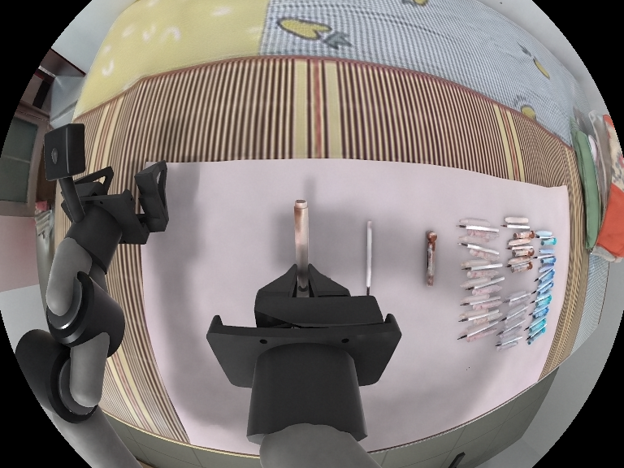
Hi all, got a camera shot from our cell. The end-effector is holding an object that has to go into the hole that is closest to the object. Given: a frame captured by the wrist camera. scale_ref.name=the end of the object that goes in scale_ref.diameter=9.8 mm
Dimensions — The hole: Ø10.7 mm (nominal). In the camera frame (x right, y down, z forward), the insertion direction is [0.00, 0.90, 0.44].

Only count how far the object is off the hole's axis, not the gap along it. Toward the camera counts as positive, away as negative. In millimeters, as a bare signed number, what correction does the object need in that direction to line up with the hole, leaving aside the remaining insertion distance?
-2.8

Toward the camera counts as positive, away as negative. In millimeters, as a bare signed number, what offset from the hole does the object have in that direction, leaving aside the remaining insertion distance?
2.8

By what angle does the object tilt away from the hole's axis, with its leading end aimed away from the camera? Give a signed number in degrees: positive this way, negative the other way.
2

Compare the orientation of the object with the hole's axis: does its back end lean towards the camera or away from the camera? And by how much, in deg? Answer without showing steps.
towards, 2°

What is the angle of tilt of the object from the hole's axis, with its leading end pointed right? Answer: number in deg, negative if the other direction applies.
0
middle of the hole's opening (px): (303, 288)
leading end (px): (303, 287)
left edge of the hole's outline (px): (297, 288)
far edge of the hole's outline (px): (303, 284)
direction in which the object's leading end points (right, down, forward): [0.00, 0.89, 0.46]
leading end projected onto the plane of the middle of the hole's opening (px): (303, 290)
